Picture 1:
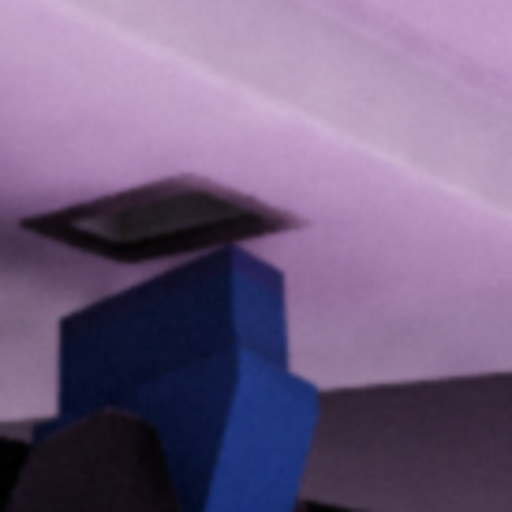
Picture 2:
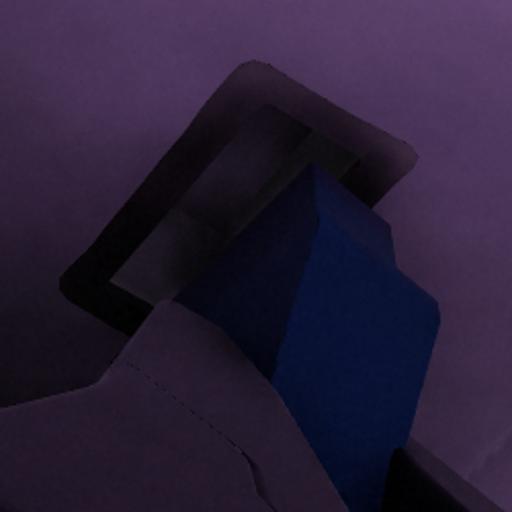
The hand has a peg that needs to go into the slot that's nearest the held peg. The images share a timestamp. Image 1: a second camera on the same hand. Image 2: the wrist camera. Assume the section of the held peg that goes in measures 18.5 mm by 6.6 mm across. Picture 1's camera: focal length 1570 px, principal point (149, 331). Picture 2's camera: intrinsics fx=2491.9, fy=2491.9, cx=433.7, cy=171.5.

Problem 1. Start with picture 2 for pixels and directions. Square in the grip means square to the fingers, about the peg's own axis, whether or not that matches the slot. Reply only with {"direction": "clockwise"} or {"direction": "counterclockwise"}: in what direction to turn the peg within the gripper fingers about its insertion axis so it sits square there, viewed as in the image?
{"direction": "counterclockwise"}

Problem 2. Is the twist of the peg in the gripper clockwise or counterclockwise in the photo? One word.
clockwise

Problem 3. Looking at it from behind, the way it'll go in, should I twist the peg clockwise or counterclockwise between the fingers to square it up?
counterclockwise

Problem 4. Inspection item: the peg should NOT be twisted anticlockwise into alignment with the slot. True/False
False

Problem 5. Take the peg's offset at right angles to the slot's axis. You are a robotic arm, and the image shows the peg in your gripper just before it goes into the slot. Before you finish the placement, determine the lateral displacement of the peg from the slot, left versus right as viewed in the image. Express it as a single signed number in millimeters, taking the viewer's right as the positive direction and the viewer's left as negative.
+2 mm

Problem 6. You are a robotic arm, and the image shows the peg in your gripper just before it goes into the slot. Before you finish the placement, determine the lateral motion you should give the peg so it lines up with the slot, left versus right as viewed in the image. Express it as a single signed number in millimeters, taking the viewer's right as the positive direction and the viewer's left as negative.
-2 mm

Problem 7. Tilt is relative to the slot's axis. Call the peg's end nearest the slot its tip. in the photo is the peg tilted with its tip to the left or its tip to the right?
left

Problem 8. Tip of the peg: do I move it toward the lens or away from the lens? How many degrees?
Toward the lens, 14°

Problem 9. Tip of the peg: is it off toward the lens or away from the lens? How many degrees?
Away from the lens, 14°
